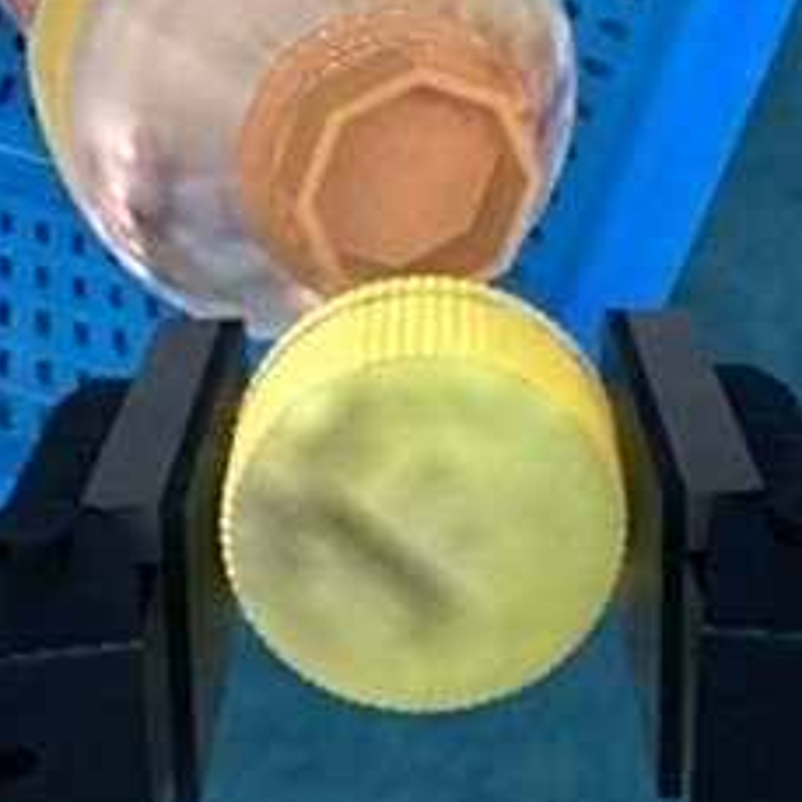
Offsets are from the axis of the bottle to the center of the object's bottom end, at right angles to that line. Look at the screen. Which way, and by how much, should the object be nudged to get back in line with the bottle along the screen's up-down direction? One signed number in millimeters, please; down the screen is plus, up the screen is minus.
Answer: -11 mm
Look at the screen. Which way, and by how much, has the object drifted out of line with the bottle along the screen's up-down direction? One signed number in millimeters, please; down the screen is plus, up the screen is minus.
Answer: +11 mm
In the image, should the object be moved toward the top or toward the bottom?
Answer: Top
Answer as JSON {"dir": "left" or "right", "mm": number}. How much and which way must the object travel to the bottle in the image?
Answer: {"dir": "right", "mm": 10}
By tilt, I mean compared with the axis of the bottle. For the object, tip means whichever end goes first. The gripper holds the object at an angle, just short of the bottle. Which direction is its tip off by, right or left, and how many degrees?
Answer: Right, 15.4 degrees
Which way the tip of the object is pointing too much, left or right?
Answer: It points too much to the right.
